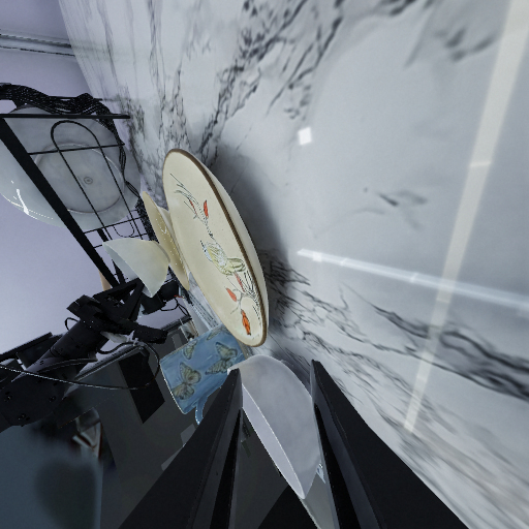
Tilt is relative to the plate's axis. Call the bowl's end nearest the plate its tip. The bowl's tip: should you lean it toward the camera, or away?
toward

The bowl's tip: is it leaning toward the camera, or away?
away

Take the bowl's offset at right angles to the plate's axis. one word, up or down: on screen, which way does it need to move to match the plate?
up

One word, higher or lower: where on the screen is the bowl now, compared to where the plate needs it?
lower

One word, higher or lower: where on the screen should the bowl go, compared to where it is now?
higher

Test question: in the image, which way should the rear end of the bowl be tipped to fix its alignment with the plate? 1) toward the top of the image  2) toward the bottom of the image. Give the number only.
1

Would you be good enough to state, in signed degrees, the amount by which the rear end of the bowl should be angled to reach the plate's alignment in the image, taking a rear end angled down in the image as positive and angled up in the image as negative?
-12°
